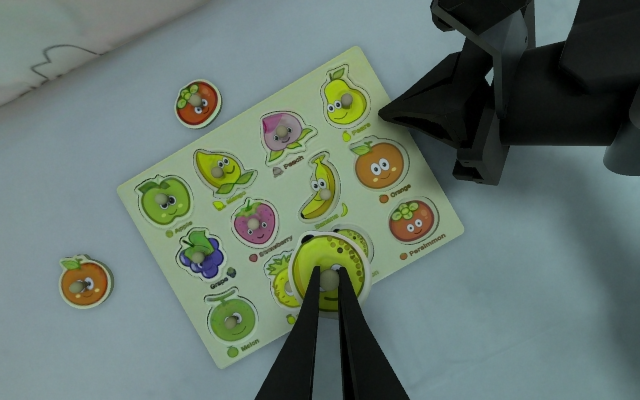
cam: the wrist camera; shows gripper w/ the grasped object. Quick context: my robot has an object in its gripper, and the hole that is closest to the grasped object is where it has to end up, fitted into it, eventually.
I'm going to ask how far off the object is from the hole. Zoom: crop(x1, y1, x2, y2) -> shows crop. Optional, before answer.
crop(220, 180, 390, 350)
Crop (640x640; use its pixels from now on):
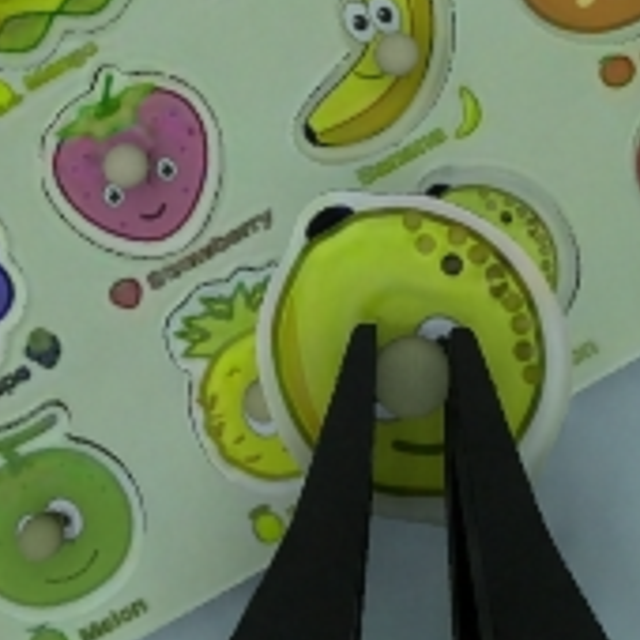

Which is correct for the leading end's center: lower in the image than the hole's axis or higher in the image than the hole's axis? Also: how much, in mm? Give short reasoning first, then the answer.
Leading end at [411, 351], hole at [485, 264]
Gap along the axis ≈ 91.9 mm
Pushed straight in, it lands at [404, 235]
Its miss has a component of 28.4 px up in the image
Scale that way ≈ 3.61 px/mm
Offset = 28.4 / 3.61 = 7.9 mm
=> 7.9 mm higher
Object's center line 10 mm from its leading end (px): [413, 369]
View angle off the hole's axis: 15 degrees
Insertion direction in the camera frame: [0.02, -0.01, 1.00]
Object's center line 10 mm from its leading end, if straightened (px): [413, 374]
